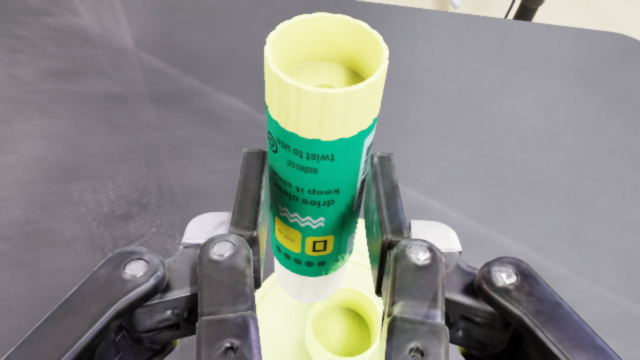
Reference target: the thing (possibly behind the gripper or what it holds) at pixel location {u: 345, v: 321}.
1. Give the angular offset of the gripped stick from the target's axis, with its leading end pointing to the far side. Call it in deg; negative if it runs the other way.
-10

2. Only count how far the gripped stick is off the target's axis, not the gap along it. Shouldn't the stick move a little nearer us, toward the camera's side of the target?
Yes

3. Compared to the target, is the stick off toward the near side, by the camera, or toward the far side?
Toward the far side, 12.1 mm.
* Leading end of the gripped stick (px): (309, 274)
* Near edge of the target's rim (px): (339, 356)
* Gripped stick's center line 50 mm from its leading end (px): (315, 197)
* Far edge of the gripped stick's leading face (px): (315, 248)
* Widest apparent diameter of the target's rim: 71 px
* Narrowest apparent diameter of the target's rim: 68 px
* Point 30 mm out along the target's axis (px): (353, 299)
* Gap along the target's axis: 11.2 mm
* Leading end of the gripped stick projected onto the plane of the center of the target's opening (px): (308, 283)
